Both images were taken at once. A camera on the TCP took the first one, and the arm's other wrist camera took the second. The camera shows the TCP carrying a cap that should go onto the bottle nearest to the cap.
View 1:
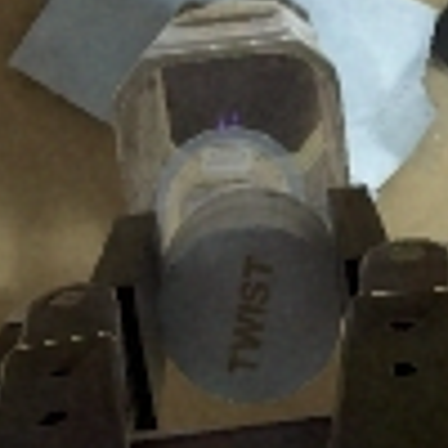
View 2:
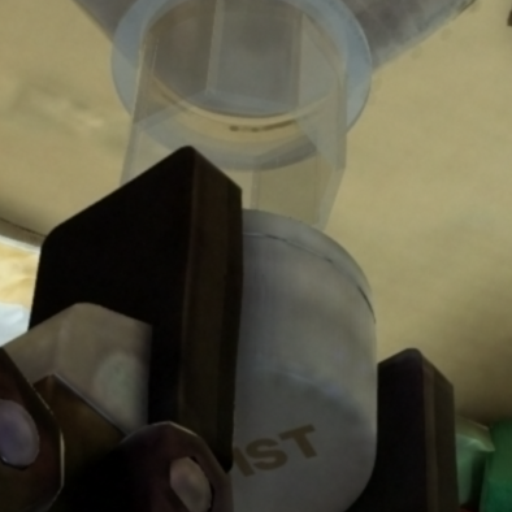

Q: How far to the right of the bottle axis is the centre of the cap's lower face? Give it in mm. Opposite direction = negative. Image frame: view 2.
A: +1.5

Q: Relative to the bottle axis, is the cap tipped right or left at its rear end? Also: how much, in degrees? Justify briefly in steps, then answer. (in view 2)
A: Leading end at [231, 317]
10 mm back along its center line: [231, 382]
If it were straight, that would be at [225, 385]
The difference has a component of 5.4 px right
At about 9.4 px/mm, that's 5.4 / 9.4 = 0.6 mm
Its rear end leans asin(0.6 / 10) = 3° that way, so its leading end points left
Answer: 3° right

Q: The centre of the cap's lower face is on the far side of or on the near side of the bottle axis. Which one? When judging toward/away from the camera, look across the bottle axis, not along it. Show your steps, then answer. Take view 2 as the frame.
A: View 2: leading end at [231, 317], bottle at [230, 178]
View 1: leading end at [252, 274], bottle at [227, 231]
Let g be the gap along the axis, d the offset away from view 2's camera, and s the offset to the right in view 2
s ≈ 1.5 mm
In view 2 it looks 15.4 mm out along the axis: 0.66 g + 0.75 d = 15.4
In view 1 it looks 5.2 mm across the axis (right is positive): 0.85 d + 0.53 s = 5.2
Solving: g = 17.4 mm, d = 5.2 mm
Answer: far side

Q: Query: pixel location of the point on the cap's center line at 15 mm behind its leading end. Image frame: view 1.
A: [252, 302]

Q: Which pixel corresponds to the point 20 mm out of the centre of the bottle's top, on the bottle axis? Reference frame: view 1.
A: [224, 270]

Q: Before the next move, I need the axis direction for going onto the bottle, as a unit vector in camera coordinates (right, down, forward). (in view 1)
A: [-0.02, -0.14, 0.99]

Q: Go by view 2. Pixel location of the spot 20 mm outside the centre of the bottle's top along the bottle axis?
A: [218, 301]

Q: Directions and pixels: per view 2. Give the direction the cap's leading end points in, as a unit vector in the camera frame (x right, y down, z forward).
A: [-0.05, -0.67, 0.74]

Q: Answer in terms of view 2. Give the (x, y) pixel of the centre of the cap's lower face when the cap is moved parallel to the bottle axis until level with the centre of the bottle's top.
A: [240, 212]

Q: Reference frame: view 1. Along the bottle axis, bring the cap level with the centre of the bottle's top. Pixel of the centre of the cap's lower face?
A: [252, 241]

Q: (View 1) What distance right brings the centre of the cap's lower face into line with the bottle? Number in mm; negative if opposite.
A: -5.1

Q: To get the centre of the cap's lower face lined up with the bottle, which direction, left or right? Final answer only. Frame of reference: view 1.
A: left
